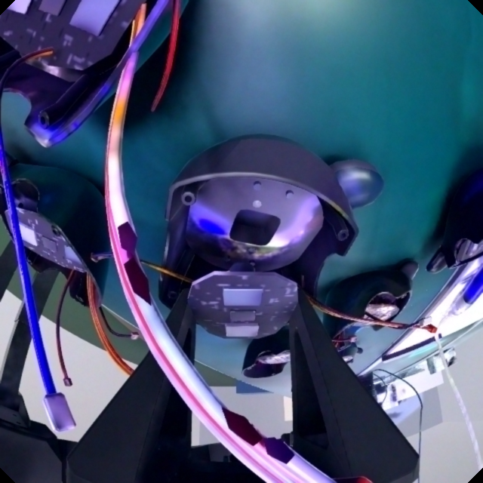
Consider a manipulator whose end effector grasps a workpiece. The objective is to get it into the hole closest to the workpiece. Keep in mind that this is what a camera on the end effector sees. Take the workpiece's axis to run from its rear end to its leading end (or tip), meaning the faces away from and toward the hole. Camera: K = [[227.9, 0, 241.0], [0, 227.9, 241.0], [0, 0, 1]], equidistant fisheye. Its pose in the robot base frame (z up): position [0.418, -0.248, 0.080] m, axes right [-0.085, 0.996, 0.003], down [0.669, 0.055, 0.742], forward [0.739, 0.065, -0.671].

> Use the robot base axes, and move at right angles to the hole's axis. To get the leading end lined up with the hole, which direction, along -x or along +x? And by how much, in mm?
13.2 mm -x
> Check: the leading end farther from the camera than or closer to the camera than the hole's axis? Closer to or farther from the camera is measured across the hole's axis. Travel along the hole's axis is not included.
Farther
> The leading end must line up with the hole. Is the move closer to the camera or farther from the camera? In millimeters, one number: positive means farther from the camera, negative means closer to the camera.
-12.6
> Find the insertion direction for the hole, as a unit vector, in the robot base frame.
[0.00, 0.00, -1.00]
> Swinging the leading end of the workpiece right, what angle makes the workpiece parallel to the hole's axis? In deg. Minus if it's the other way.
0
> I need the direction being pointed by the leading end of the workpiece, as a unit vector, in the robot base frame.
[-0.02, 0.00, -1.00]
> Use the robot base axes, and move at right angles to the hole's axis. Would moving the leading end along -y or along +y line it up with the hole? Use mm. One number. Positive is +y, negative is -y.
+4.6
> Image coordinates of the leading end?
(242, 267)
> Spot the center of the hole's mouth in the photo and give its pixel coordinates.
(254, 228)
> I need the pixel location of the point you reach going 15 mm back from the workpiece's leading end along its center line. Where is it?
(242, 295)
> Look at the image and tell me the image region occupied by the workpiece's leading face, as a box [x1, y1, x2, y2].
[229, 260, 254, 274]
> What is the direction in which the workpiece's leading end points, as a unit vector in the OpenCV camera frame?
[-0.01, -0.75, 0.66]
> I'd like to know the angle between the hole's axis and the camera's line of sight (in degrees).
45
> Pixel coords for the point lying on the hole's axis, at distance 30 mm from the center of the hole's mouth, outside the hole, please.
(257, 284)
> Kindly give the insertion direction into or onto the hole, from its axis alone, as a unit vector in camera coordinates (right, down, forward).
[0.00, -0.74, 0.67]
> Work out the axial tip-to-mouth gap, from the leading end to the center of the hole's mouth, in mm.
13.0
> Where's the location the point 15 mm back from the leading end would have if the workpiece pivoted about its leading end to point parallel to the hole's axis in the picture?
(242, 295)
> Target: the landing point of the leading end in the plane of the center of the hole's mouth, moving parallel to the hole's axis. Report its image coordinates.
(242, 246)
